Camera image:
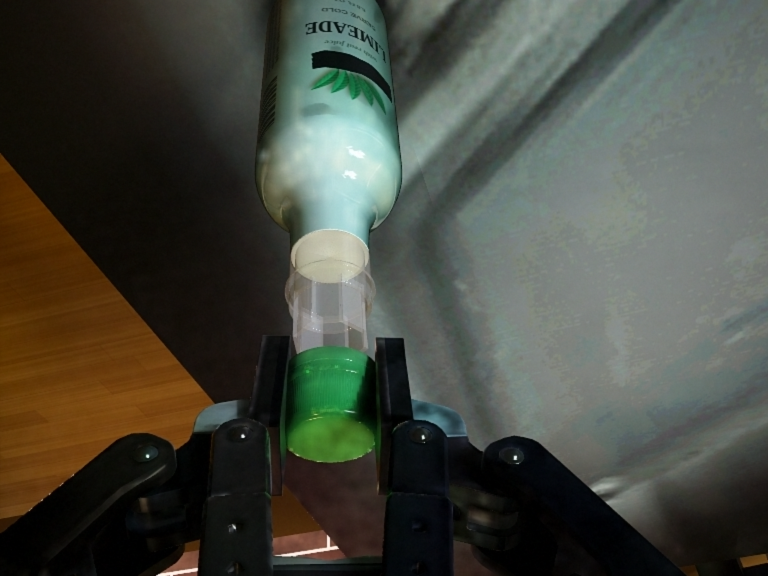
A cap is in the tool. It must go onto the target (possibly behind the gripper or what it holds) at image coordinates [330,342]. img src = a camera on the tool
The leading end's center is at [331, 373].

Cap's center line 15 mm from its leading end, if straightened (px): [331, 423]
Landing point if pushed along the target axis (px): [331, 347]
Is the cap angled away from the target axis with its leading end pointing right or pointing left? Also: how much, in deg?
Right, 1 degree
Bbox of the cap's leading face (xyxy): [283, 345, 379, 400]
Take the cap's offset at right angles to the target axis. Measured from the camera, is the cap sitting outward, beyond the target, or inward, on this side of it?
Outward
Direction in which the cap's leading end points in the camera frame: [-0.05, -0.75, 0.66]
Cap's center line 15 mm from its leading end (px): [331, 423]
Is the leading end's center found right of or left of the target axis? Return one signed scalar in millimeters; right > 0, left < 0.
0
